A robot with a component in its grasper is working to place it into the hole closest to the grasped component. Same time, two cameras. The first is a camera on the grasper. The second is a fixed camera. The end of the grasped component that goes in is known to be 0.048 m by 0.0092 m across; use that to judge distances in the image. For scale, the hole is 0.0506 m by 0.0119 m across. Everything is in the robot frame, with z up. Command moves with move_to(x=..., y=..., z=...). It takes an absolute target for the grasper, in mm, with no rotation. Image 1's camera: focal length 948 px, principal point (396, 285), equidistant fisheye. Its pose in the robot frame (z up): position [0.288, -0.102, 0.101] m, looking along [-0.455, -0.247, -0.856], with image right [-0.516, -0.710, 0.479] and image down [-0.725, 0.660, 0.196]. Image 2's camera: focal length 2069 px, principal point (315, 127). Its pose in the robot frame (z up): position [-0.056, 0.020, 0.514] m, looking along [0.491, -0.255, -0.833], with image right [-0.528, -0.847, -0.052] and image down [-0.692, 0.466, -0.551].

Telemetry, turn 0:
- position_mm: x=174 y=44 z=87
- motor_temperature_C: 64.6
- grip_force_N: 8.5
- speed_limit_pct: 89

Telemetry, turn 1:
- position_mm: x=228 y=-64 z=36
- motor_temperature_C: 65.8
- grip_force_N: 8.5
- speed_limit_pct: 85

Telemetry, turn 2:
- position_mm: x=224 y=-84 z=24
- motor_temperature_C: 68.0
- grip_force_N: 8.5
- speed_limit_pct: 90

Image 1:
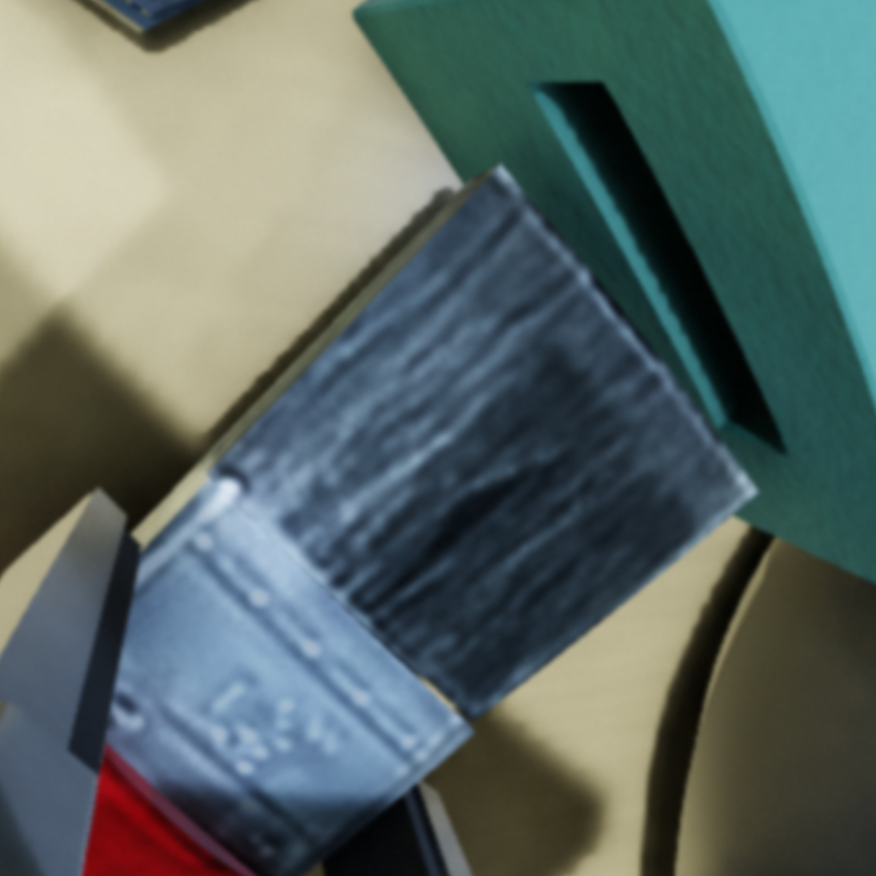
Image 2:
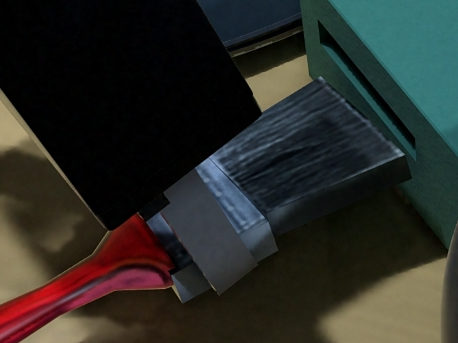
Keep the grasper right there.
move_to(x=224, y=-84, z=24)
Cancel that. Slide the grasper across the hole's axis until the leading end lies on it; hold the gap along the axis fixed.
move_to(x=230, y=-84, z=32)
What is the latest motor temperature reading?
68.0 C
